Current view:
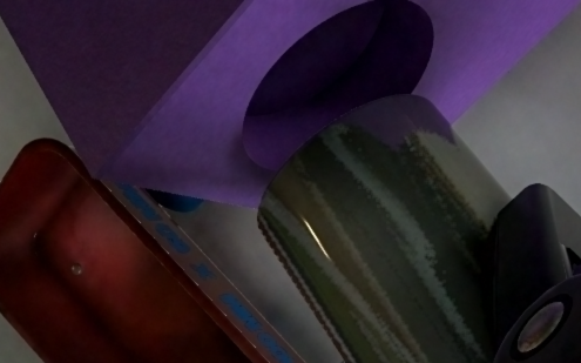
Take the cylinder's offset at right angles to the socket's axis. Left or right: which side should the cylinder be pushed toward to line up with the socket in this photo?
right
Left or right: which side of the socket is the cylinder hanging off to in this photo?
left
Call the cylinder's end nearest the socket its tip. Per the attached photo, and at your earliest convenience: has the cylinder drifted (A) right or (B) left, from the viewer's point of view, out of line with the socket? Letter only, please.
B
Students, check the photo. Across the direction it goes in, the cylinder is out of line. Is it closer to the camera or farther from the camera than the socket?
Farther
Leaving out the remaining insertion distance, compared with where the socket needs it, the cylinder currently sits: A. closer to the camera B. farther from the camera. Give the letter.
B
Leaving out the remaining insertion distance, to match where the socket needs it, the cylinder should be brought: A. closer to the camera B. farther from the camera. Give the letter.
A
